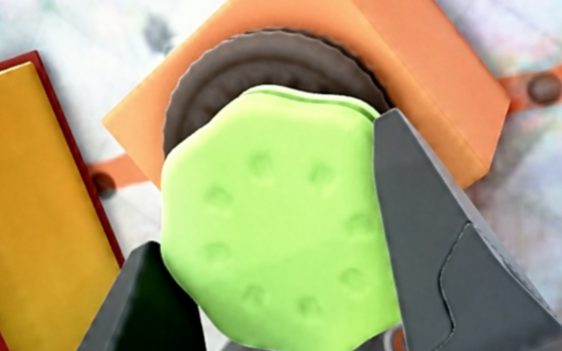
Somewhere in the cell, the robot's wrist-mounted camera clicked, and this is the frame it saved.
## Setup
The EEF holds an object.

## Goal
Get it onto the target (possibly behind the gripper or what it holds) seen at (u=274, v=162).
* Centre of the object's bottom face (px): (302, 217)
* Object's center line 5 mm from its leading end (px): (294, 228)
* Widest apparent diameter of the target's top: 247 px
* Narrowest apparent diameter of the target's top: 221 px
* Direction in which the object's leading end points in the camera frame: [0.24, -0.37, 0.90]
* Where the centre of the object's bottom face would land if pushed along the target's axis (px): (330, 181)
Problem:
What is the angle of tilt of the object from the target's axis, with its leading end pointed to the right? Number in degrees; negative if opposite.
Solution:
-1
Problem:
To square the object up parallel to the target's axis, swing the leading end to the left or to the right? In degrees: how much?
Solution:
1° right
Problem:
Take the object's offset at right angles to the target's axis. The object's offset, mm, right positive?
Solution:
11 mm
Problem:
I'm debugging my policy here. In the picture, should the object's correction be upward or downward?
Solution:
Upward
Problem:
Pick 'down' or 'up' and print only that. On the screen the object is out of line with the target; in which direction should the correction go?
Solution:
up
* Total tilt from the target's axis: 1°
